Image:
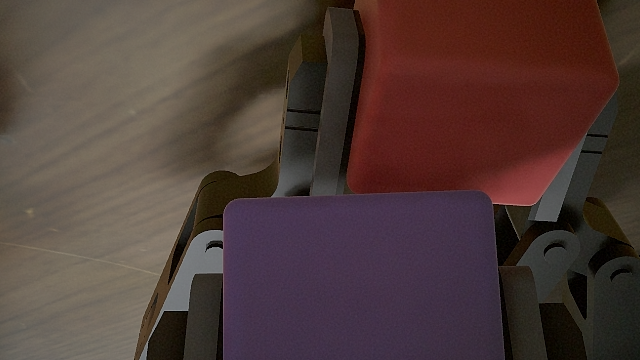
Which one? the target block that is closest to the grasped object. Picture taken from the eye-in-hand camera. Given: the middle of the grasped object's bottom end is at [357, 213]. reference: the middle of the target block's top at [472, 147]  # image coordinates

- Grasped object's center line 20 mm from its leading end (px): [361, 327]
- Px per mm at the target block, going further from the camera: 3.2
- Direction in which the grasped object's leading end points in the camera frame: [-0.03, -0.98, 0.21]
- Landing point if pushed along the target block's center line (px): [355, 151]

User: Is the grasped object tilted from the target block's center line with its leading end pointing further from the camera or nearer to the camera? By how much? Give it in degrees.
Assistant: Nearer, 21.9 degrees

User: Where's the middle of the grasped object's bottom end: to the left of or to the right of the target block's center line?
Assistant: Left

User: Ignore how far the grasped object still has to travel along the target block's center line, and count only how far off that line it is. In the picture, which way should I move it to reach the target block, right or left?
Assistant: right

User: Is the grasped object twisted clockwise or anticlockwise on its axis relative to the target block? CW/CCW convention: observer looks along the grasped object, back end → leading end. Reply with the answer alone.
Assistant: Anticlockwise

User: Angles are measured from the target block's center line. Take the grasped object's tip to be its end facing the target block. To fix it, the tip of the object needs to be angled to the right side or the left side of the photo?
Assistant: It needs to be angled to the left side.

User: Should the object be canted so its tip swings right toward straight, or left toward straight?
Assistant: Left
